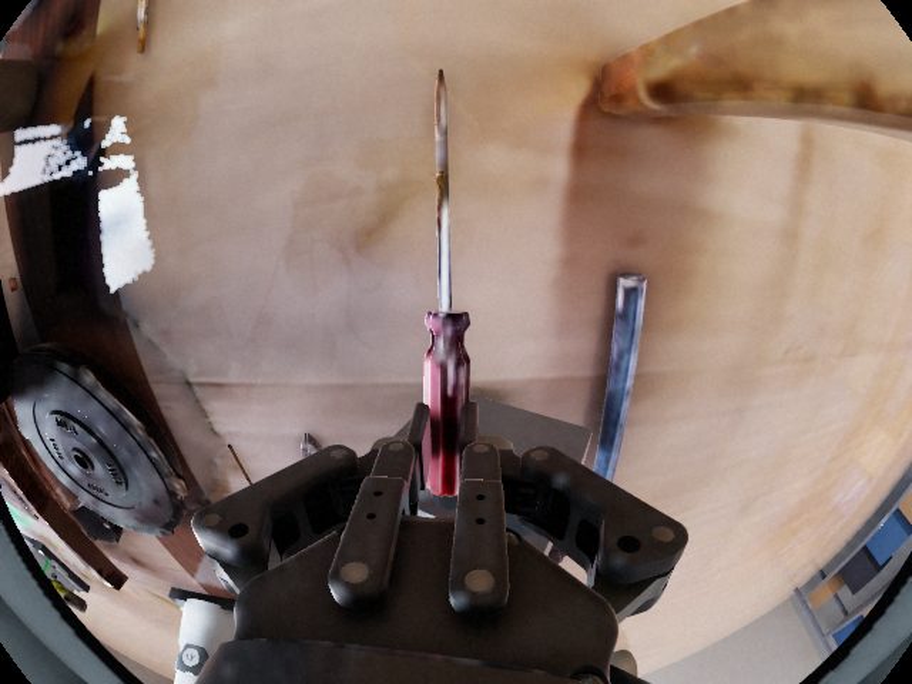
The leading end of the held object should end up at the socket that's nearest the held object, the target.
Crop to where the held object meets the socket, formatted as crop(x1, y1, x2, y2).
crop(350, 300, 620, 570)
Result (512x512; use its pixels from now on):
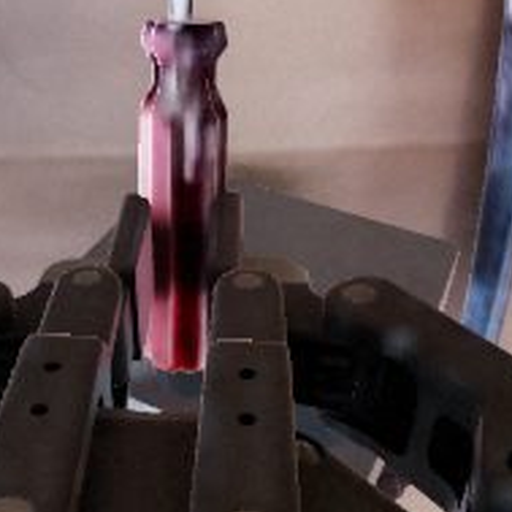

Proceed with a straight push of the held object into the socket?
Not yet. Tilt the held object's back end 3 deg left and 19 deg toward the camera, pivoting on its leading end. Move the held object 3 mm right and 9 mm away from the camera. Then push it straight in.

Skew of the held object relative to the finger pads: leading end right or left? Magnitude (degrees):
Left, 1 deg
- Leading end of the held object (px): [181, 358]
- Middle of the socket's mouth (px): [195, 365]
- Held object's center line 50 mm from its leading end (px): [181, 170]
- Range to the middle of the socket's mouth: 20.0 cm
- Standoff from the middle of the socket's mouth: 14 mm
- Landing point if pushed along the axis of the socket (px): [184, 391]
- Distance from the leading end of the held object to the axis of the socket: 9 mm
